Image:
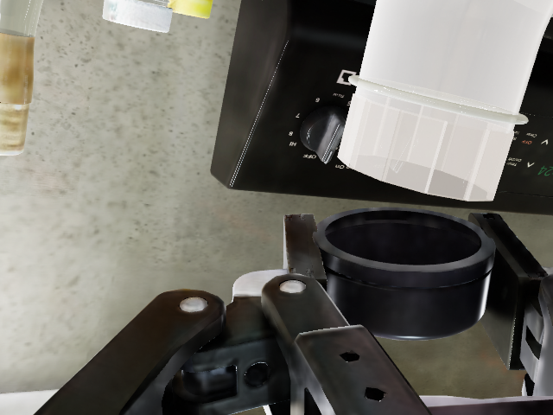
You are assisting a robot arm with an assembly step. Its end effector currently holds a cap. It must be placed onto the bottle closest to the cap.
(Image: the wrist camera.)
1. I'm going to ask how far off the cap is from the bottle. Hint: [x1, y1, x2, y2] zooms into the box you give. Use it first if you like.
[253, 115, 553, 415]
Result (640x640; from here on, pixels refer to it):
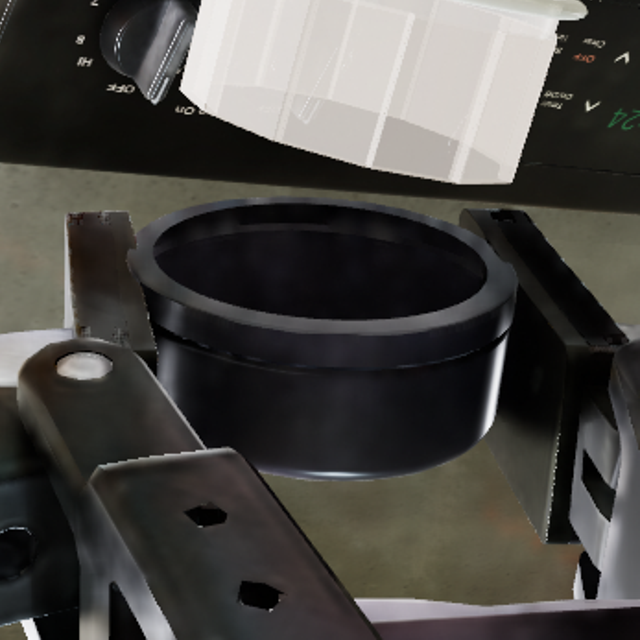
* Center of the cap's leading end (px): x=317, y=254
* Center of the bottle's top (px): x=346, y=128
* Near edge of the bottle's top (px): x=336, y=159
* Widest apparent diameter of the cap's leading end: 393 px
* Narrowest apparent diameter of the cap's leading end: 136 px
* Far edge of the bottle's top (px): x=353, y=103
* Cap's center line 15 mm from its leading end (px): x=310, y=380
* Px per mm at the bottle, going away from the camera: 1.6
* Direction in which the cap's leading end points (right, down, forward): [0.00, -0.95, -0.32]
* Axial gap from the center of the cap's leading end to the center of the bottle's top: 14.1 mm
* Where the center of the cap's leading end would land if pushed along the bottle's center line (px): x=353, y=129
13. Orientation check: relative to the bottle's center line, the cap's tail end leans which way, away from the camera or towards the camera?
Away
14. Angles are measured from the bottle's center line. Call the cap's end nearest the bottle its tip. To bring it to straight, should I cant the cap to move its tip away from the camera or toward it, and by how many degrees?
Tip away from the camera, 6°
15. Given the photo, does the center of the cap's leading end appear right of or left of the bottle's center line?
Right
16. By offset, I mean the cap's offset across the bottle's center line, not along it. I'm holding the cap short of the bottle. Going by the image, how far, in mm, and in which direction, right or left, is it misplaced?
0.7 mm, right
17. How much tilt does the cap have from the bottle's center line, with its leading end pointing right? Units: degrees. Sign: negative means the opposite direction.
-11
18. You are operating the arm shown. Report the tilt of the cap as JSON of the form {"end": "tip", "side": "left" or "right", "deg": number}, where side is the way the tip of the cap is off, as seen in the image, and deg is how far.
{"end": "tip", "side": "left", "deg": 11}
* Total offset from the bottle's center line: 0.9 mm
